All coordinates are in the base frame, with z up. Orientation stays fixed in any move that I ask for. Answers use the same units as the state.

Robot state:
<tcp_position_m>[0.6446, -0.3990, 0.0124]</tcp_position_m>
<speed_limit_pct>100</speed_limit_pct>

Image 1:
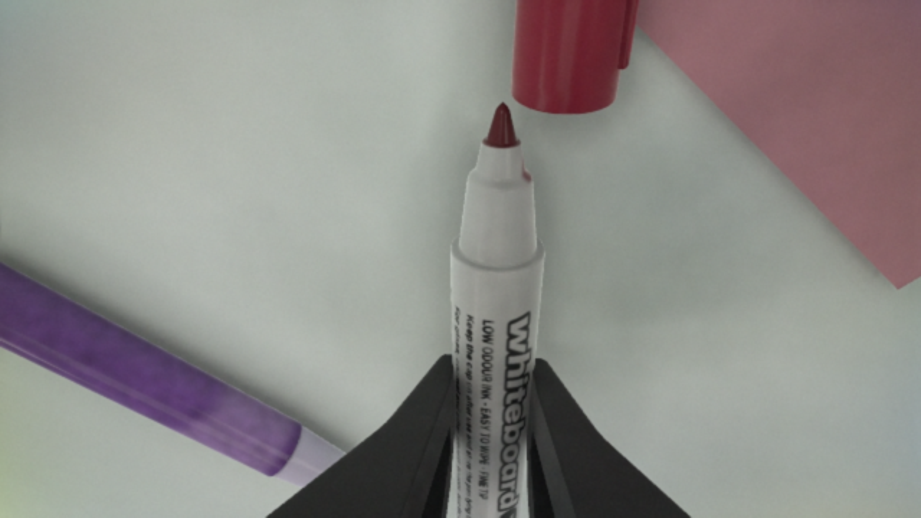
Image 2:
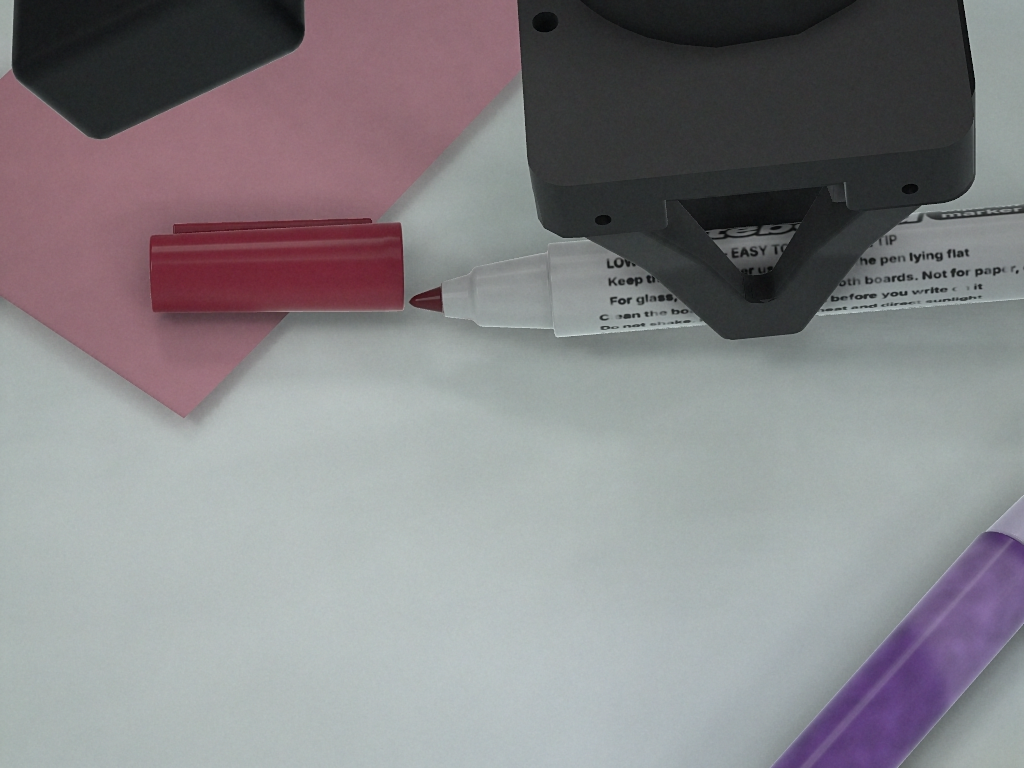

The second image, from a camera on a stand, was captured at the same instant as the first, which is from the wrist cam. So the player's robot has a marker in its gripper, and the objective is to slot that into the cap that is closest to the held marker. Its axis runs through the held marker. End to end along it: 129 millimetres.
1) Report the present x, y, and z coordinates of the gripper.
[0.6446, -0.3990, 0.0124]
